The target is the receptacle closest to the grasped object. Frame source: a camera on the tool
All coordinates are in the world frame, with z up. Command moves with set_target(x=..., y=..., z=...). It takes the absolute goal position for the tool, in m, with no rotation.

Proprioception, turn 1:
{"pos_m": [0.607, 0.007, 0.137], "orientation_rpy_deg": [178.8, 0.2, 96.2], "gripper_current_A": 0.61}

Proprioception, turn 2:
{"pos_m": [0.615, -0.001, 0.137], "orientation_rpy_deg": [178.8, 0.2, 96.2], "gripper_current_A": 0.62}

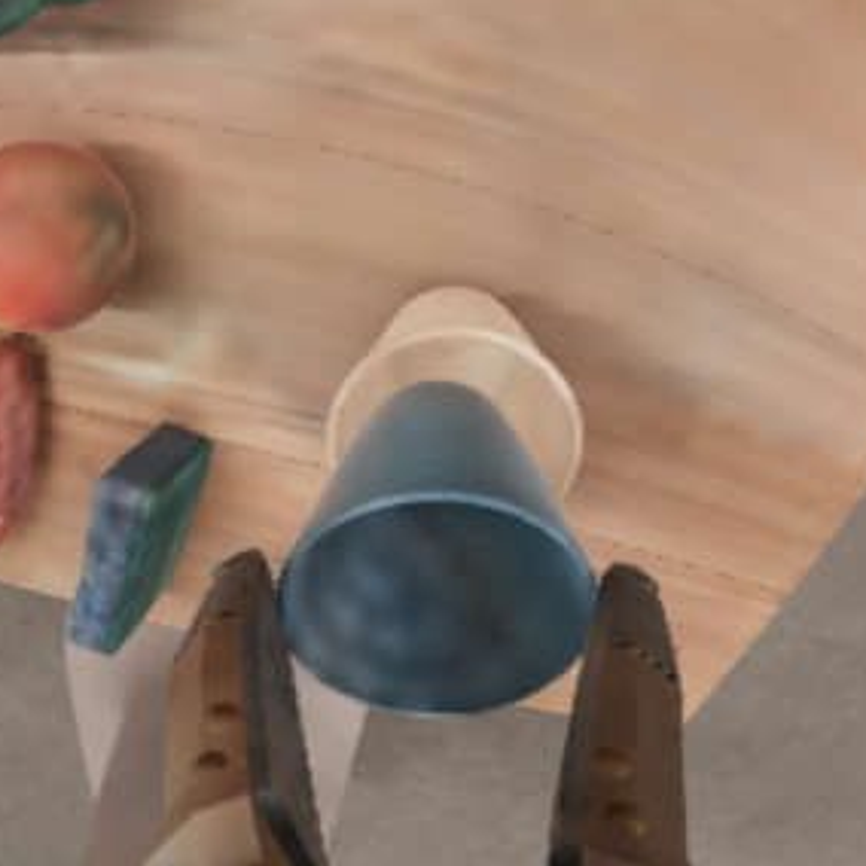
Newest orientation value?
[178.8, 0.2, 96.2]
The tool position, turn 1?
[0.607, 0.007, 0.137]
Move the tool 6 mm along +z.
set_target(x=0.615, y=-0.001, z=0.143)
